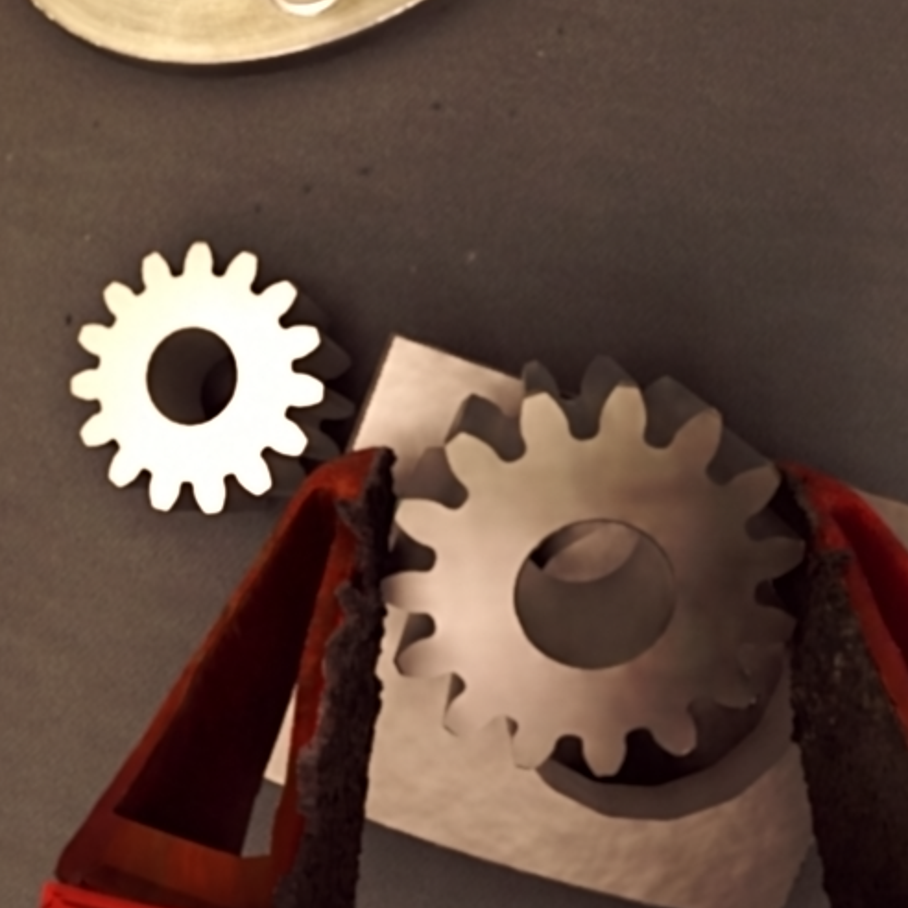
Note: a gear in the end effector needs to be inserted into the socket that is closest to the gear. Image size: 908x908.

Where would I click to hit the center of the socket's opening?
(662, 672)
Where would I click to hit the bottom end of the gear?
(579, 523)
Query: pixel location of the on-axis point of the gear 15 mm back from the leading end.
(588, 562)
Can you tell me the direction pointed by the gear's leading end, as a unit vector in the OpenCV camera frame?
[0.03, 0.01, 1.00]
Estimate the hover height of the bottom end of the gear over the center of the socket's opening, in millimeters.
7
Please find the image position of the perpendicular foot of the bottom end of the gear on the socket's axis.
(671, 683)
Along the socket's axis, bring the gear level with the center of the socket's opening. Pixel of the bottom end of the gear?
(575, 521)
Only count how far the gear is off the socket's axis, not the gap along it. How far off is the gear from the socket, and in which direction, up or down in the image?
21 mm up
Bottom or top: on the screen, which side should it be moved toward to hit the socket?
bottom
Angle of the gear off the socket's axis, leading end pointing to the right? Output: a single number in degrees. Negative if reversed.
1
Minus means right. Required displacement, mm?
-11 mm
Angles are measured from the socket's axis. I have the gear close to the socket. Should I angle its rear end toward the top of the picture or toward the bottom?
Top
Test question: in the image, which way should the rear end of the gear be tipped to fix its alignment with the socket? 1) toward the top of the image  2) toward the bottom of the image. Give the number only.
1
